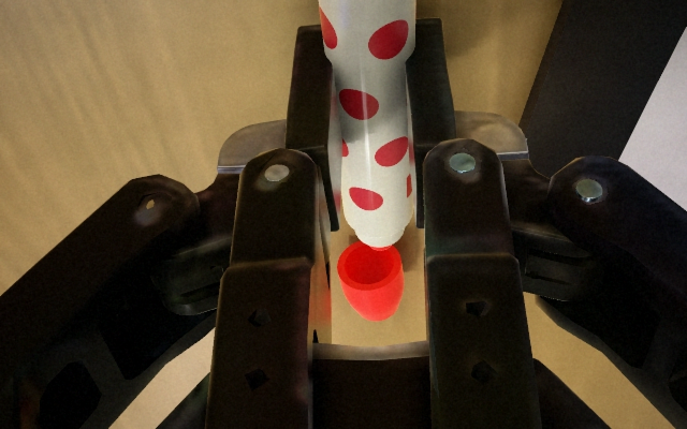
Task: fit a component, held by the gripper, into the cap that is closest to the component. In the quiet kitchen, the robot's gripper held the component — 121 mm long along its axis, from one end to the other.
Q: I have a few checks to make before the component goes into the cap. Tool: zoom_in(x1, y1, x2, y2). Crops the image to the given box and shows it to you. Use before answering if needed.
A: zoom_in(260, 100, 480, 320)
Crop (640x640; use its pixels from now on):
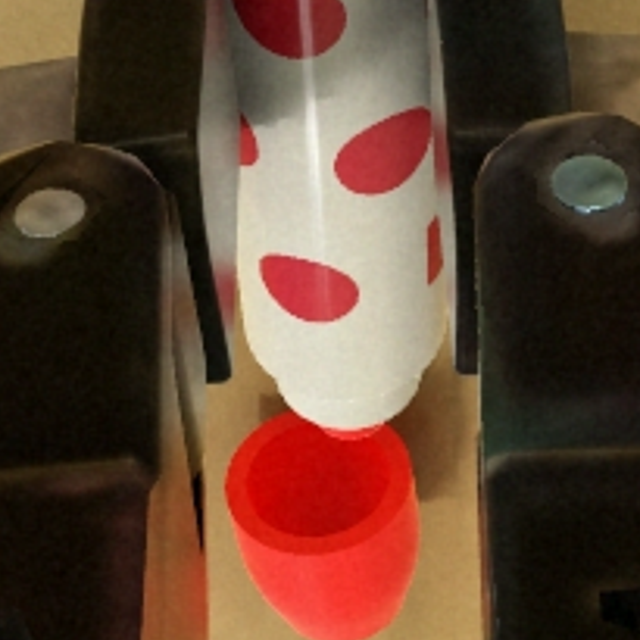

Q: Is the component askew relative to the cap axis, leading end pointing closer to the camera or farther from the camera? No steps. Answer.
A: farther

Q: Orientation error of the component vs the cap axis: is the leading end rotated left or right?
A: left

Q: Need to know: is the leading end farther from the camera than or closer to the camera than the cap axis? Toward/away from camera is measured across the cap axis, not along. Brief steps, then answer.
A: Leading end at [351, 415], cap at [317, 478]
Gap along the axis ≈ 10.5 mm
Pushed straight in, it lands at [364, 486]
Its miss has a component of 17.5 px closer to the camera
Scale that way ≈ 8.62 px/mm
Offset = 17.5 / 8.62 = 2.0 mm
=> closer

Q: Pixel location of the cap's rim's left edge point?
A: [246, 492]

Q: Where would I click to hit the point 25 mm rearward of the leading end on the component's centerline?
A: [341, 246]

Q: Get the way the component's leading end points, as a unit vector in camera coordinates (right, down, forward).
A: [0.07, 0.56, 0.82]
